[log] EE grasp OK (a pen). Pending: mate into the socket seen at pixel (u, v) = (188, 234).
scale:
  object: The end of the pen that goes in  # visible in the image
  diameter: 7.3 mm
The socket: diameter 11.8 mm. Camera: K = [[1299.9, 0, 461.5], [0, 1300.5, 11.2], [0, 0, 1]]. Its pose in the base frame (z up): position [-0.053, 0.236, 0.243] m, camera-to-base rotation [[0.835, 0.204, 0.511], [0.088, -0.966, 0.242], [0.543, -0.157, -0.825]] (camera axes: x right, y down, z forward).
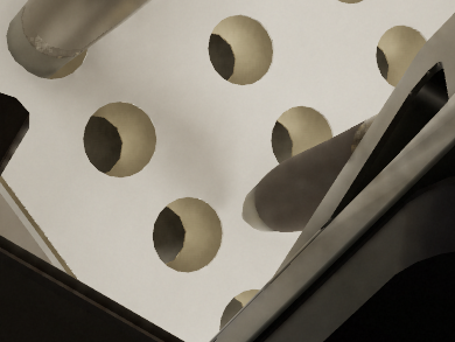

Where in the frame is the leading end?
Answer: [248, 215]
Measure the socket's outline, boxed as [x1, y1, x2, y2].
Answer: [152, 197, 223, 272]
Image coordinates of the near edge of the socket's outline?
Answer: [152, 236]
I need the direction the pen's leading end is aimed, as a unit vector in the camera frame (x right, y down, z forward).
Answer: [-0.49, 0.28, 0.83]
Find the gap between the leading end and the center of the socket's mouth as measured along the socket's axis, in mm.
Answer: 8.8 mm
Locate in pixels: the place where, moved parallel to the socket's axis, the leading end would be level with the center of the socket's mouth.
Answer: [226, 216]
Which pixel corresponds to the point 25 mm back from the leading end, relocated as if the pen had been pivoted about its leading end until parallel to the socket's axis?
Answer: [320, 210]
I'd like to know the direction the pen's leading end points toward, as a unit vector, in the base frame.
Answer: [0.07, -0.11, -0.99]
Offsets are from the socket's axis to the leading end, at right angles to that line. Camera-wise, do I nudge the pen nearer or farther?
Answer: nearer
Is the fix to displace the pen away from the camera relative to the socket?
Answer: No
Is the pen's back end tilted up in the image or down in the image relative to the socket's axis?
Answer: up
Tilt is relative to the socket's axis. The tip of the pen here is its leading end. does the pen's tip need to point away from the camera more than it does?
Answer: no
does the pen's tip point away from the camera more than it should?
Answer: yes
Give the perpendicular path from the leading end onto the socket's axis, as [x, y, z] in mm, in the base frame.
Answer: [-6.1, -3.6, 0.0]
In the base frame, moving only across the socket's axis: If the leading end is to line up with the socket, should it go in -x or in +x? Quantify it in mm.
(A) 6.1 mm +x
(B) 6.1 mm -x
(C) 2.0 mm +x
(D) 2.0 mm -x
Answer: B
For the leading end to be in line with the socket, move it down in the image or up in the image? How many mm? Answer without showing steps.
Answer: down, 2.5 mm
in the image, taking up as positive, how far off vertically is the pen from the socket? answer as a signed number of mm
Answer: +2.5 mm
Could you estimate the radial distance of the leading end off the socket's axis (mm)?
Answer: 7.1 mm
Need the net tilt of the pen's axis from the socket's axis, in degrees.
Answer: 8°
